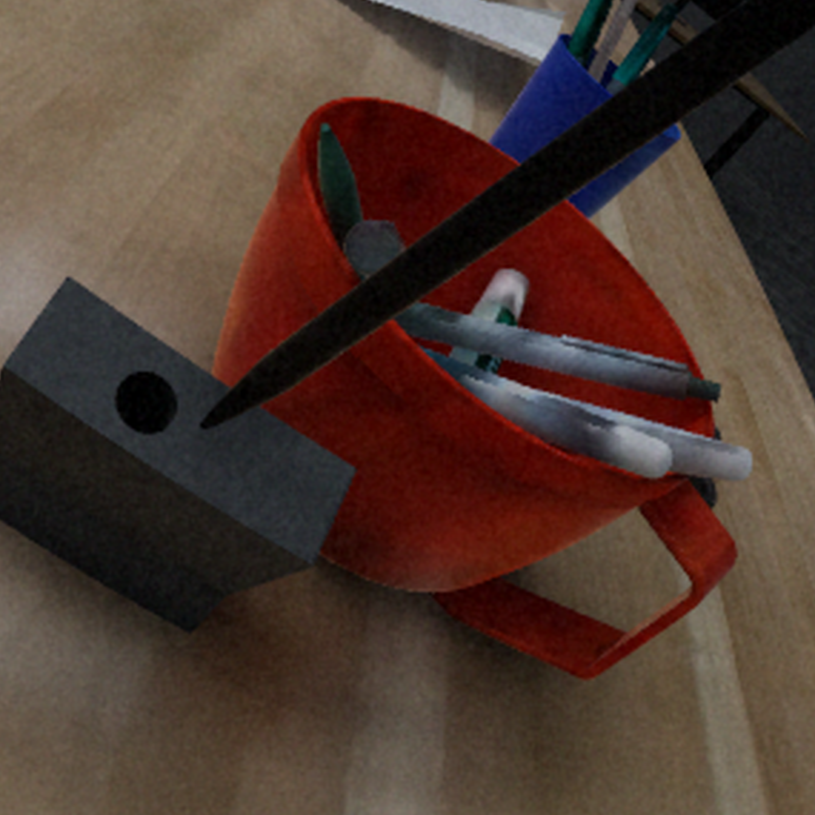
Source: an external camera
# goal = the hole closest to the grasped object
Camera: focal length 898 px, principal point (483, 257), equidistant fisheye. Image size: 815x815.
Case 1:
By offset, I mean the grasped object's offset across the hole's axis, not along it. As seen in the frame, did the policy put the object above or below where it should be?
Below

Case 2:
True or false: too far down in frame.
True

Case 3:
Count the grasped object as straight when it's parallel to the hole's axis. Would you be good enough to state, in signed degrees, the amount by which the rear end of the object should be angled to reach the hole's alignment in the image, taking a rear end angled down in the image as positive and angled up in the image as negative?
+9°

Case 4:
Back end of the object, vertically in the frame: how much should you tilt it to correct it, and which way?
9°, down

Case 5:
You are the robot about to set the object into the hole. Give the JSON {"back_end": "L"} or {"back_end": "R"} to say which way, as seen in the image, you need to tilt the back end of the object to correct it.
{"back_end": "L"}
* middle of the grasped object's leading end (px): (204, 425)
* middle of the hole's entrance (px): (146, 402)
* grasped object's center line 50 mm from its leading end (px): (406, 280)
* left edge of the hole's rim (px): (115, 394)
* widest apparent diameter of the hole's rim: 65 px
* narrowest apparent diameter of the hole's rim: 59 px
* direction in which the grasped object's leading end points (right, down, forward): [-0.70, 0.48, 0.52]
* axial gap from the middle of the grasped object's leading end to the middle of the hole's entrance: 2.4 mm
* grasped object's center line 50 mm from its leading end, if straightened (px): (328, 308)
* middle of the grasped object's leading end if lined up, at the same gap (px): (150, 398)
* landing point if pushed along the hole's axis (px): (200, 429)
